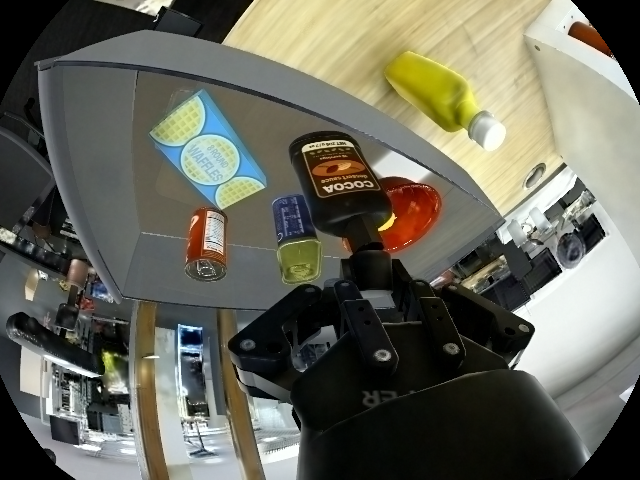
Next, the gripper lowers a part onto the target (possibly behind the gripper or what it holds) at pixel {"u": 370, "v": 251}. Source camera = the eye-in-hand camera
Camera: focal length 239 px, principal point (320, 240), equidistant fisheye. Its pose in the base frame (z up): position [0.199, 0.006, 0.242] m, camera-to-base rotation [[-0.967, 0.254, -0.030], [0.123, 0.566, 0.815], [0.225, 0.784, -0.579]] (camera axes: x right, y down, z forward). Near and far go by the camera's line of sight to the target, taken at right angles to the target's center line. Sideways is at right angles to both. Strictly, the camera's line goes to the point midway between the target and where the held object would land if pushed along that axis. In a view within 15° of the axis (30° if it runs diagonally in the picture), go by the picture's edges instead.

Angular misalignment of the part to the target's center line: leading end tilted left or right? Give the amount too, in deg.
right, 17.9 degrees

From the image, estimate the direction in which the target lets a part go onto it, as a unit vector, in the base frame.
[0.00, 0.00, -1.00]

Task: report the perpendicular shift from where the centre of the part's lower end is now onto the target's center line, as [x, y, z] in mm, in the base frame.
[-1.7, 0.1, 0.0]

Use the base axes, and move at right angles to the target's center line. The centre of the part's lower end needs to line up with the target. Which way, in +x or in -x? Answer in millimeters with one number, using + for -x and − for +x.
1.7

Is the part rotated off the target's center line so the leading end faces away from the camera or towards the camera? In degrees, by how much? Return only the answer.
towards, 6.6 degrees

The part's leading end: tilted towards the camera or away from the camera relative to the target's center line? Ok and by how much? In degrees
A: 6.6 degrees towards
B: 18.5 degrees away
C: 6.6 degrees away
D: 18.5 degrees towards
A

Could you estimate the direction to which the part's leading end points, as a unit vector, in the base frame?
[-0.27, -0.18, -0.95]
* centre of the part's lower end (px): (370, 257)
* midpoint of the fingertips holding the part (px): (368, 271)
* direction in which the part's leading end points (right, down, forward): [0.03, -0.91, 0.41]
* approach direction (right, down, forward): [-0.22, -0.78, 0.58]
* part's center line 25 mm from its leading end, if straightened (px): (382, 288)
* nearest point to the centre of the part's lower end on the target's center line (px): (372, 256)
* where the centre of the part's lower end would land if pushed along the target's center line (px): (367, 251)
